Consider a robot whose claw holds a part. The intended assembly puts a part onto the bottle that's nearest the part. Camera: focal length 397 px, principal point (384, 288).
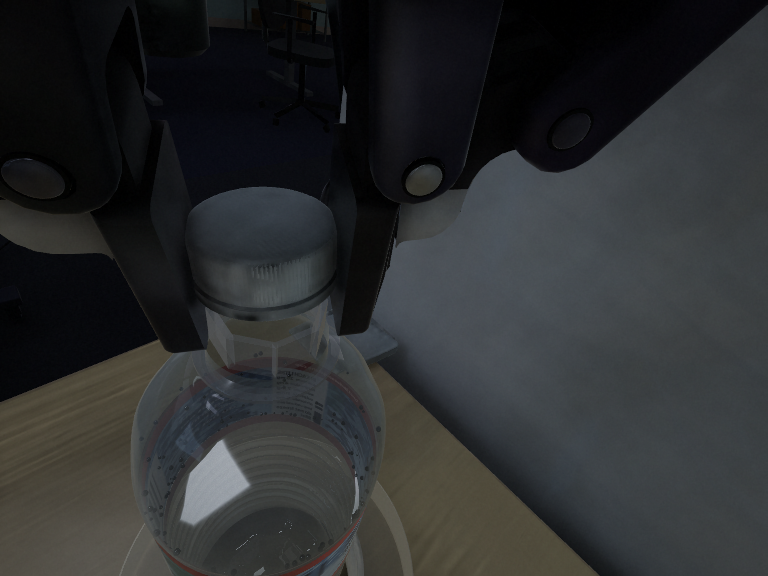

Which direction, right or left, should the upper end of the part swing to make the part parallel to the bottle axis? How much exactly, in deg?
right, 4 deg
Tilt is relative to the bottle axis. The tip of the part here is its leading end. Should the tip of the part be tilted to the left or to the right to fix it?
The tip should be tilted to the left.
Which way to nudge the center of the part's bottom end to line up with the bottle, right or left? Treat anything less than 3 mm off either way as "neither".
neither
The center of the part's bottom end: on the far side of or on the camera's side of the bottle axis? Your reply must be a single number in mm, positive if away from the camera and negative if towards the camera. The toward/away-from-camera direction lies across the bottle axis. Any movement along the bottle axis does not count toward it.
5.4
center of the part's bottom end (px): (267, 271)
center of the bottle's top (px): (269, 303)
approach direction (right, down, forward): [-0.19, 0.76, 0.63]
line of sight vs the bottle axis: 47 deg
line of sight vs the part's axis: 52 deg
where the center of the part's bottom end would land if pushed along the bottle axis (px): (267, 285)
